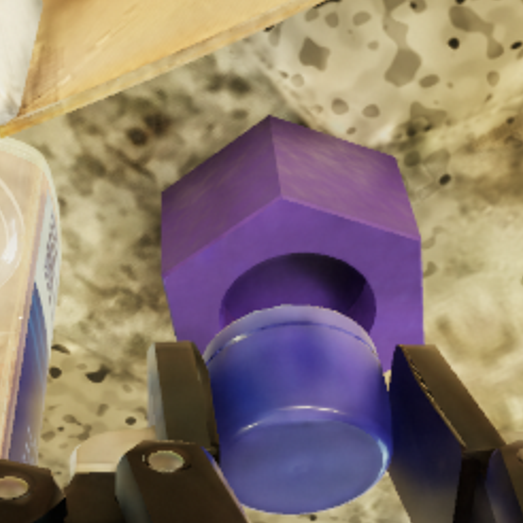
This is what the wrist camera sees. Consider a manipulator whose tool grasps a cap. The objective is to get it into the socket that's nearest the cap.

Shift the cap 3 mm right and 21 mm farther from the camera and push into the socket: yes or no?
No. Tilt the cap's rear end 7° closer to the camera, pivoting on its leading end. Then make that move, and push it straight in.
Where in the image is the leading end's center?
[287, 363]
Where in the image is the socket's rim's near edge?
[288, 253]
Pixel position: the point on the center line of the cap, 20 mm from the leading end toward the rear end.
[299, 460]
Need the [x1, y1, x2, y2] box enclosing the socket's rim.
[218, 252, 376, 373]
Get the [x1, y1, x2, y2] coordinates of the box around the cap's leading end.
[199, 302, 375, 418]
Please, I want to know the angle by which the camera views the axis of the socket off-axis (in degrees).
40°
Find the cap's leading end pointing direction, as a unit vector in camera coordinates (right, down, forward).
[-0.04, -0.74, 0.68]
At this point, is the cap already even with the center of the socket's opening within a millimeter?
No
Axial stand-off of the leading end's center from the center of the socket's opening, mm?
36 mm
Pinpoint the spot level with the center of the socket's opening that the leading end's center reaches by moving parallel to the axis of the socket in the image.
[270, 238]
